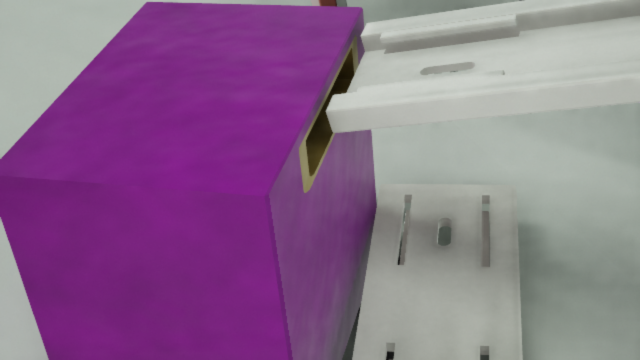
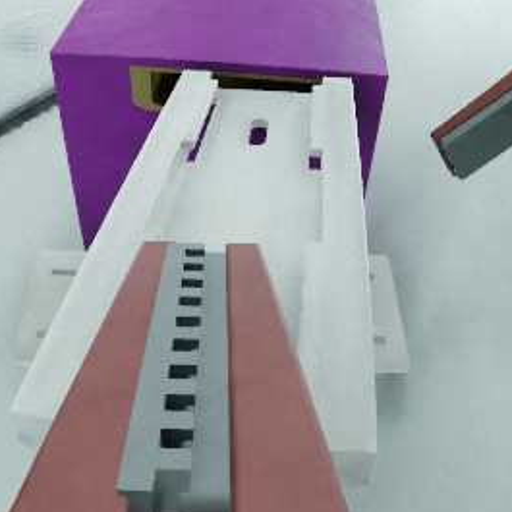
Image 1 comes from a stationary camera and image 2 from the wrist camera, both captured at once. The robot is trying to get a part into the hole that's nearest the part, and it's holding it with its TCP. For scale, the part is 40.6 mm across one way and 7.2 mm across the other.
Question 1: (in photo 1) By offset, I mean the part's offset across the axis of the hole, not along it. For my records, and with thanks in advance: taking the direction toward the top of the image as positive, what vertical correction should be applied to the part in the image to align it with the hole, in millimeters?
-8.4 mm
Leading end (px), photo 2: (266, 85)
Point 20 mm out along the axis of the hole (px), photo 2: (228, 143)
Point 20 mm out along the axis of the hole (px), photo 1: (416, 115)
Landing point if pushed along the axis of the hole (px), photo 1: (337, 74)
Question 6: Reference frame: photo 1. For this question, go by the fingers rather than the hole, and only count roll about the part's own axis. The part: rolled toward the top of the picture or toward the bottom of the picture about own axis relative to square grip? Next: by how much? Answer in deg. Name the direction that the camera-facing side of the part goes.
Down, 2 degrees
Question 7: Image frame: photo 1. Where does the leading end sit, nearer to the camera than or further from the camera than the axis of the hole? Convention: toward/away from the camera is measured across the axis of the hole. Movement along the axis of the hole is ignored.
Further
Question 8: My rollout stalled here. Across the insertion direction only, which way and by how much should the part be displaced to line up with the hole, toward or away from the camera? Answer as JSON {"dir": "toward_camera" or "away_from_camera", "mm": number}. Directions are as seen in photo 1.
{"dir": "toward_camera", "mm": 3.5}
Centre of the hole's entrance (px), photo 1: (332, 110)
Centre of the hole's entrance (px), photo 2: (237, 95)
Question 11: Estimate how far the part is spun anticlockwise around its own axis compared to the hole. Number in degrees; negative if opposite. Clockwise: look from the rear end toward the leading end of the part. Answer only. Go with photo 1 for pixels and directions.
3
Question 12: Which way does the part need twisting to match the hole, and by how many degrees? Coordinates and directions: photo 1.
Clockwise, 3°
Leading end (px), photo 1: (350, 75)
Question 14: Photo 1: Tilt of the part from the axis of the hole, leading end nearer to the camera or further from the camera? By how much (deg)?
Further, 7 degrees
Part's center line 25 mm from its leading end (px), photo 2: (257, 129)
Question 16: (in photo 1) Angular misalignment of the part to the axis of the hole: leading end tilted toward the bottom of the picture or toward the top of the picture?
Down
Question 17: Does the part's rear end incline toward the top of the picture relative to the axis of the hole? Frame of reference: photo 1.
Yes
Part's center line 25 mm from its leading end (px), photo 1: (453, 62)
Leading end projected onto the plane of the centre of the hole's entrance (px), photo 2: (267, 79)
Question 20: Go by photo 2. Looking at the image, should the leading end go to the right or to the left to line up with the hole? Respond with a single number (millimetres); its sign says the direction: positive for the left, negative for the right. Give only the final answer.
6.7
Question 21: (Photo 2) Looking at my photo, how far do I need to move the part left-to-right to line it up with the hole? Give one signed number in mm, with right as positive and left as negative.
-6.7 mm
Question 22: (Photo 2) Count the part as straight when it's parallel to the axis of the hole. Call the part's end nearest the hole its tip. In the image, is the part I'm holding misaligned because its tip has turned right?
Yes
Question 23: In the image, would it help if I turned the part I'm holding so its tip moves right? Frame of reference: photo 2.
No
